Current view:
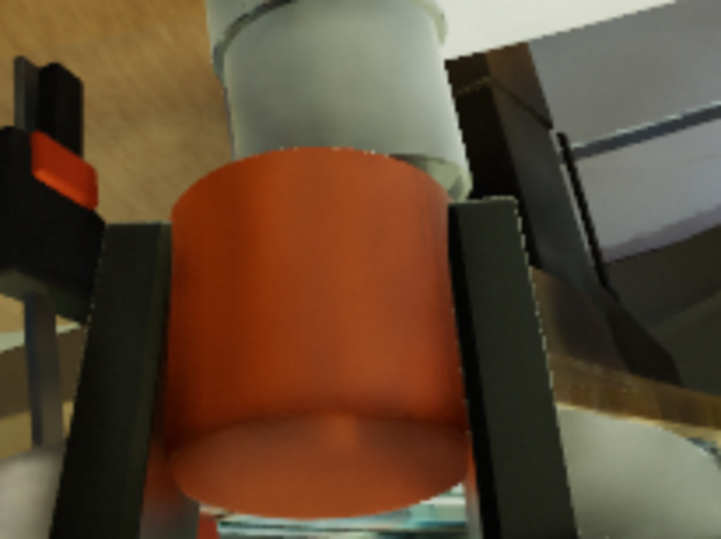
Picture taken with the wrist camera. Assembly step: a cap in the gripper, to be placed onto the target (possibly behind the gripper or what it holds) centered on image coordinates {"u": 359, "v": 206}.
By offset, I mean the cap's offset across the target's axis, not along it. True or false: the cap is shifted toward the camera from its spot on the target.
True

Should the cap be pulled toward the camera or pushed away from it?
pushed

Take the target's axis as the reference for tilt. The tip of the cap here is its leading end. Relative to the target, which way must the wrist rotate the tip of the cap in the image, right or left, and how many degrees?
Left, 5 degrees

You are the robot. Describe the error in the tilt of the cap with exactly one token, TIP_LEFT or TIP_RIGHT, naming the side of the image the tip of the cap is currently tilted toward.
TIP_RIGHT

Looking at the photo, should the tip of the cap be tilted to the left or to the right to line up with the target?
To the left.

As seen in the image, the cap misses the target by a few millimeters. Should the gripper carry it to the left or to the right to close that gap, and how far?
To the right, 5.0 mm

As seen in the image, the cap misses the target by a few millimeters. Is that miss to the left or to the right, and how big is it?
To the left, 5.0 mm

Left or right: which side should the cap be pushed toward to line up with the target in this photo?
right

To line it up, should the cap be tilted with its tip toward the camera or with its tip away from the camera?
Tilt it 12° with its tip toward the camera.

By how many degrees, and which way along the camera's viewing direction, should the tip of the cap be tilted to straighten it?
12° toward the camera

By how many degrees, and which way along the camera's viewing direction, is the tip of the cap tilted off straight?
12° away from the camera
